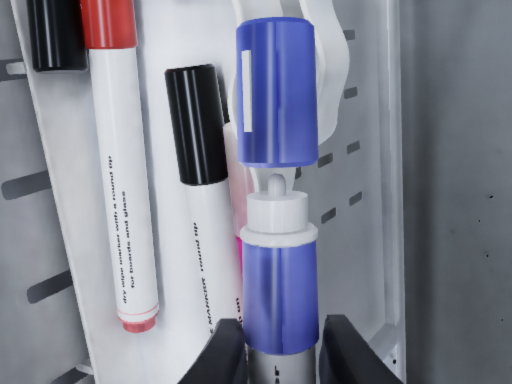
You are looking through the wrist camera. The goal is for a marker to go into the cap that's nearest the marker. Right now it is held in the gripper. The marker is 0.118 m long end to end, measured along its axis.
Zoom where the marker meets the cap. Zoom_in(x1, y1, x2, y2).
zoom_in(110, 110, 370, 370)
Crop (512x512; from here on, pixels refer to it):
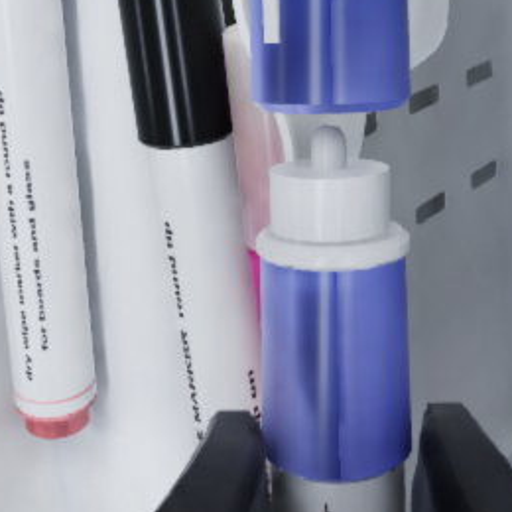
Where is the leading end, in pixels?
[328, 124]
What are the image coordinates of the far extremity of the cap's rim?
[331, 101]
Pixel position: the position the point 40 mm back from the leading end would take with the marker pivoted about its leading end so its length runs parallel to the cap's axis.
[336, 466]
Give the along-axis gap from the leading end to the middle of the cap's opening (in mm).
2.0 mm
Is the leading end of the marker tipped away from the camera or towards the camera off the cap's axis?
towards
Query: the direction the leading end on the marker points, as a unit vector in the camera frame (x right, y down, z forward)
[-0.03, -0.98, -0.17]
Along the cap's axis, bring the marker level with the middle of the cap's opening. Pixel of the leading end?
[327, 106]
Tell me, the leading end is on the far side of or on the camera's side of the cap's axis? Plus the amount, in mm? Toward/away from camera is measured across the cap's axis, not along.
Unclear from this view: probably between 3.0 mm to the camera's side and 8.0 mm to the far side. A closer look or another angle would help.
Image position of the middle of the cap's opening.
[331, 107]
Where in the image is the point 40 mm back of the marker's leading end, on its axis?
[335, 461]
